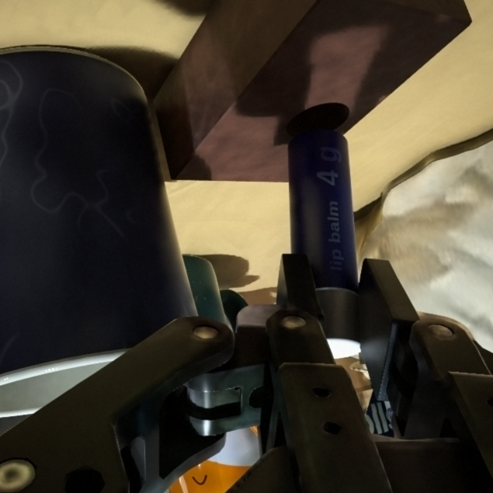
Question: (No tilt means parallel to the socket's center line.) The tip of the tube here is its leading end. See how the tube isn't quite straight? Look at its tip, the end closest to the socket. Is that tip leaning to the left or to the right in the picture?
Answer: Right

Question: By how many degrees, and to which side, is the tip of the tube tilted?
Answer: 11° to the right

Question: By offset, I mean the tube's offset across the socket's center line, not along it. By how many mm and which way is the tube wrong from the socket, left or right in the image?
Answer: 2.3 mm left

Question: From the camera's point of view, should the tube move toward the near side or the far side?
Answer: Toward the near side.

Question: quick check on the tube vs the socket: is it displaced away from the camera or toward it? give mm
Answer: away from the camera, 6.1 mm

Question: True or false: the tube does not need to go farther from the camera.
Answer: True

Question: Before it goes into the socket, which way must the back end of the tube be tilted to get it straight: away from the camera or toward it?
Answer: The back end must be tilted 11° away from the camera.
